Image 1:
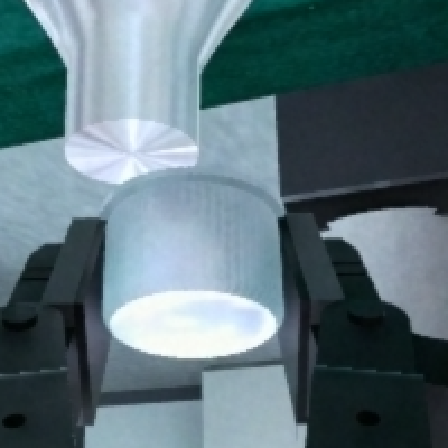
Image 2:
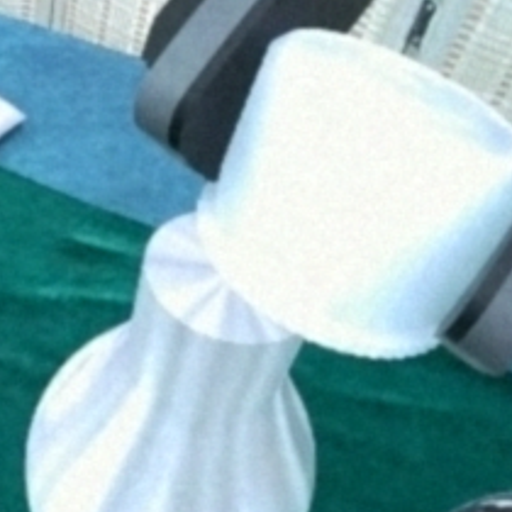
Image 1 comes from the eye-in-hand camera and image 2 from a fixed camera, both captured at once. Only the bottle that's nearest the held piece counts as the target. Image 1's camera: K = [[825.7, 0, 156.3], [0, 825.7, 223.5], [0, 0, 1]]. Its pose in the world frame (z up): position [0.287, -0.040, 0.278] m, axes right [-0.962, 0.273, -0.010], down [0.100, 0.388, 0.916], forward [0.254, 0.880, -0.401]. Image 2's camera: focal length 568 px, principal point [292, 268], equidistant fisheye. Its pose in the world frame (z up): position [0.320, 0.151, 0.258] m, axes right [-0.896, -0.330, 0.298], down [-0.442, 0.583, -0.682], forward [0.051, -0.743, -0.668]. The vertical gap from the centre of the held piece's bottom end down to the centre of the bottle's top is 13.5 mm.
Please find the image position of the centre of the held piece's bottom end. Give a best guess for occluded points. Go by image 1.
[192, 218]
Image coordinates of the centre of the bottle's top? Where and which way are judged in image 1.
[131, 155]
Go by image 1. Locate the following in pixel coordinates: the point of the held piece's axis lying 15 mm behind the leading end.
[192, 290]
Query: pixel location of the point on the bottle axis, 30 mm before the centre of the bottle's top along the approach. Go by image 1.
[128, 302]
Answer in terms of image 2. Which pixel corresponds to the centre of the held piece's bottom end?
[334, 248]
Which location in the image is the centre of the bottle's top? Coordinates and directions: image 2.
[235, 269]
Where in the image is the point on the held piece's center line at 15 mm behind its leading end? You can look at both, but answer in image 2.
[388, 145]
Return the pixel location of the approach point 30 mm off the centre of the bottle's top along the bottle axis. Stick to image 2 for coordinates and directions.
[299, 85]
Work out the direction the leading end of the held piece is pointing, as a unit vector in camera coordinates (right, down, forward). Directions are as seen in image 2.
[-0.36, 0.73, 0.58]
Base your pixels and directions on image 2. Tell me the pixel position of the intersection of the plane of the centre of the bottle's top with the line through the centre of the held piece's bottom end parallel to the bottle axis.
[300, 317]
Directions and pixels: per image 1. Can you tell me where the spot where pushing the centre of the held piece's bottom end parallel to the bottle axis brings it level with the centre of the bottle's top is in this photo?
[191, 154]
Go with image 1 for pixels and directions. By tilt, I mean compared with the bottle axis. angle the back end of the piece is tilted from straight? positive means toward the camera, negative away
+7°
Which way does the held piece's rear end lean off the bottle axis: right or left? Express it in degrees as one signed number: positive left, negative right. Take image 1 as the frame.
0
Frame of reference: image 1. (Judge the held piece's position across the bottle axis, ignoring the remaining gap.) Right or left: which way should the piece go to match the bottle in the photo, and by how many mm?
Left, 11.6 mm
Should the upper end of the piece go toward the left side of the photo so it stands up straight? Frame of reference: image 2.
Yes
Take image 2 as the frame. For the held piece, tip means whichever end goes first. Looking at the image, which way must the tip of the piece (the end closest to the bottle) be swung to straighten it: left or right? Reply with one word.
right
